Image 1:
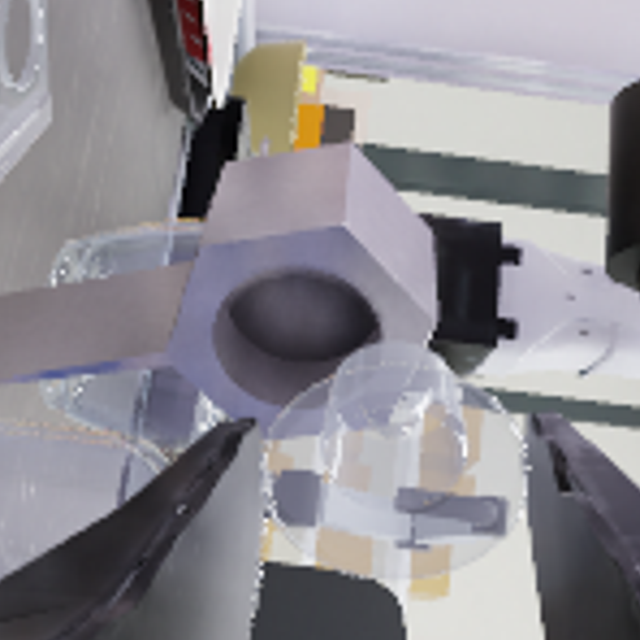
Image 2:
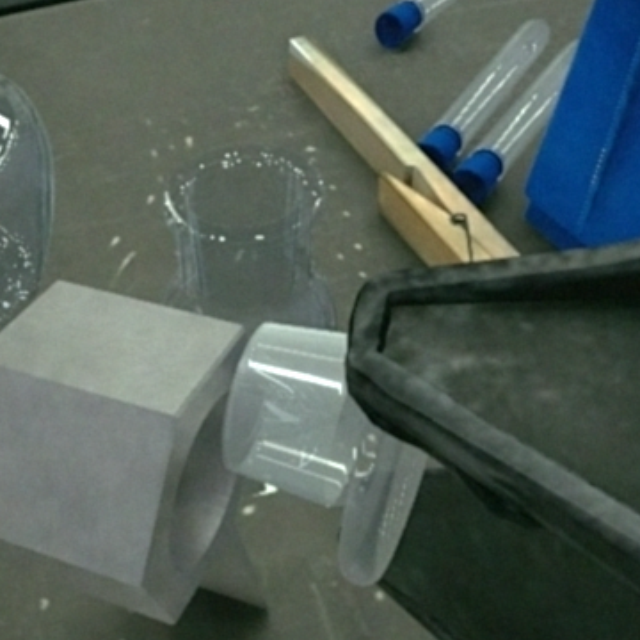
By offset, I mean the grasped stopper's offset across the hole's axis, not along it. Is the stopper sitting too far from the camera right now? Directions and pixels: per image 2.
No

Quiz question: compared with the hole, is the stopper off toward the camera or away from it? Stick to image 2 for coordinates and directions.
Toward it

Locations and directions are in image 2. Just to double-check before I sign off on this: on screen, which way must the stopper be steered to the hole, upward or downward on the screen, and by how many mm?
Downward, 12.9 mm
